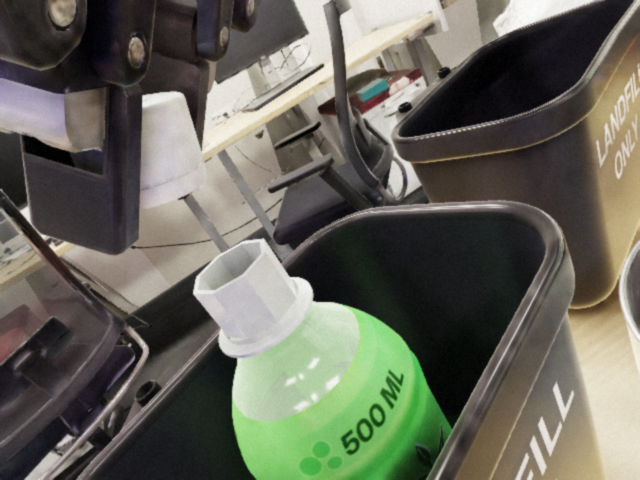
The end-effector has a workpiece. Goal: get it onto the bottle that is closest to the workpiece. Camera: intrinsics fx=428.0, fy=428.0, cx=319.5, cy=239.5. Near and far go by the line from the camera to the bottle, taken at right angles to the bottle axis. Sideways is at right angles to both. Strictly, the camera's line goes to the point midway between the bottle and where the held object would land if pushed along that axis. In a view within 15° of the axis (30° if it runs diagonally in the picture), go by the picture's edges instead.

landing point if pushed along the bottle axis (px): (213, 274)
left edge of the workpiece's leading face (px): (86, 208)
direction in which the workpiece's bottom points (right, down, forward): [0.15, 0.88, 0.46]
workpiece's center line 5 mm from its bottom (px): (142, 170)
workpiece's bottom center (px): (149, 189)
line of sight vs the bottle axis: 69°
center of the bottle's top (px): (229, 265)
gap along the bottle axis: 28 mm
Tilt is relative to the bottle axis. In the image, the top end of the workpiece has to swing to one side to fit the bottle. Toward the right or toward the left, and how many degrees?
Toward the left, 17°
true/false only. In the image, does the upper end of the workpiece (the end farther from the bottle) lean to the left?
false
